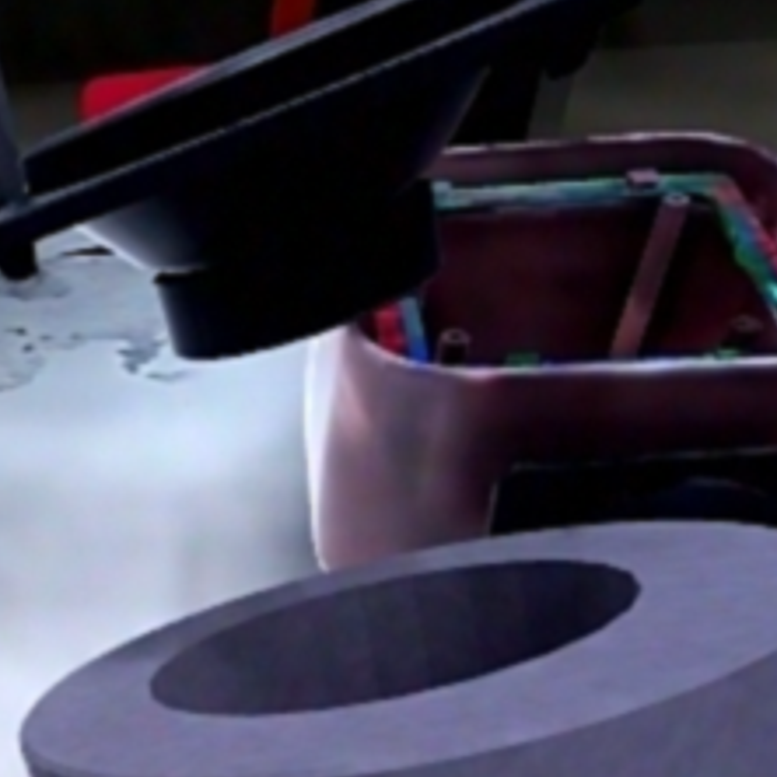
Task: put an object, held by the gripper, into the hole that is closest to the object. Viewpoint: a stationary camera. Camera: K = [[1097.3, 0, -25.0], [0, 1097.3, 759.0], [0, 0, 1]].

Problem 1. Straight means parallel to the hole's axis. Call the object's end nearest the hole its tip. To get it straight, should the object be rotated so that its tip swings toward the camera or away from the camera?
Toward the camera
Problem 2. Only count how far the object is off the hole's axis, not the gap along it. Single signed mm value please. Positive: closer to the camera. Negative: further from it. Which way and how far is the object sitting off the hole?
-21
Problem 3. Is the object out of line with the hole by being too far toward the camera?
No
